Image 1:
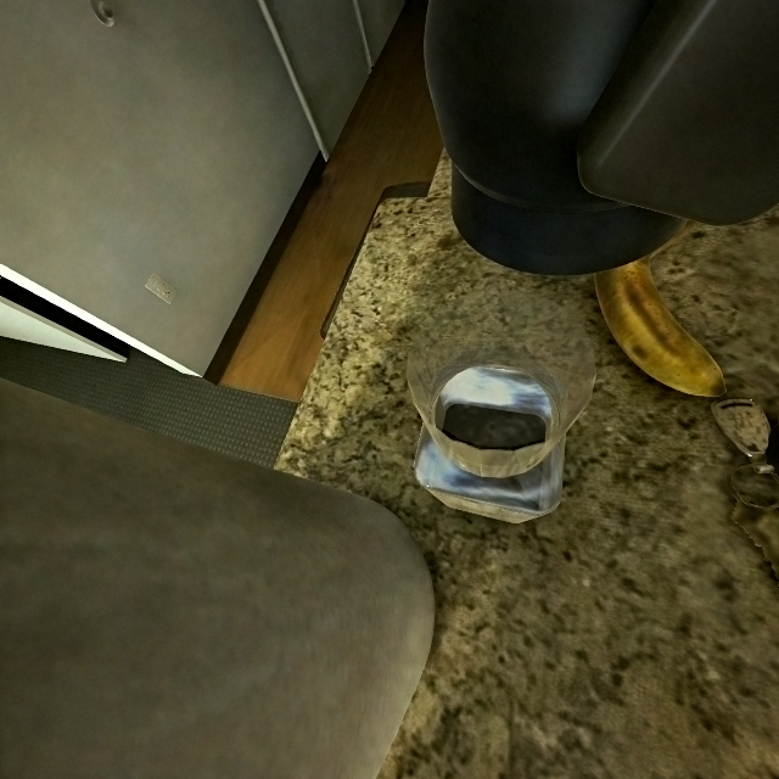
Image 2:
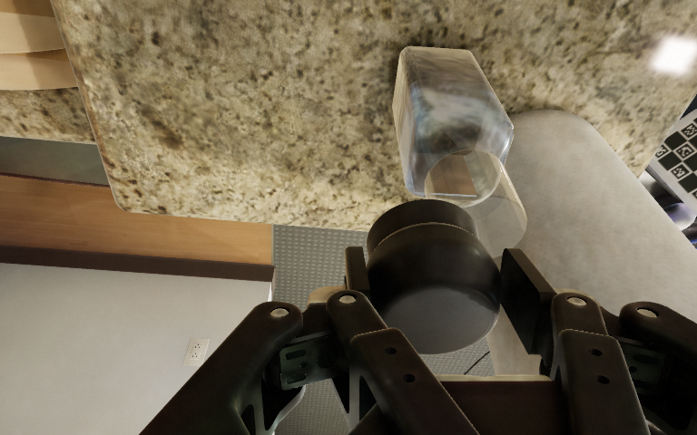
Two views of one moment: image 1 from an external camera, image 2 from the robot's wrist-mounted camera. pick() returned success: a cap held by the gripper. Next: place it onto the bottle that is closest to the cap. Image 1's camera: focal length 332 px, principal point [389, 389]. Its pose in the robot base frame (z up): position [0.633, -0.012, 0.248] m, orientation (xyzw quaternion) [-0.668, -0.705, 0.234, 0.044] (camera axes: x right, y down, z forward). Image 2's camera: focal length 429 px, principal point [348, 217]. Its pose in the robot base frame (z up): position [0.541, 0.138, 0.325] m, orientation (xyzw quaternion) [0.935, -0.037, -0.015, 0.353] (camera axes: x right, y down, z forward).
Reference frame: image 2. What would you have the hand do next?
Shift the cap 26.8 mm right and 21.5 mm farther from the camera. Then guide it straight on.
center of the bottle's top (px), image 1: [494, 359]
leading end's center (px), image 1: [562, 188]
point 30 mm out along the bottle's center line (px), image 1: [499, 272]
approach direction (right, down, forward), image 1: [0.25, 0.39, 0.89]
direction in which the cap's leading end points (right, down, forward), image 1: [0.23, 0.38, 0.90]
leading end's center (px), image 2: [421, 242]
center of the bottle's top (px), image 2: [480, 232]
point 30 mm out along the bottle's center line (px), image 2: [496, 279]
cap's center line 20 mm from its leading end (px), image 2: [428, 276]
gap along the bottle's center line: 18.7 mm
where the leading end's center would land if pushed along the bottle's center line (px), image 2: [416, 214]
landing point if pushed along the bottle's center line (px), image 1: [547, 253]
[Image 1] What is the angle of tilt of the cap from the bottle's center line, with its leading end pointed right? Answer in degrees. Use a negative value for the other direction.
-1
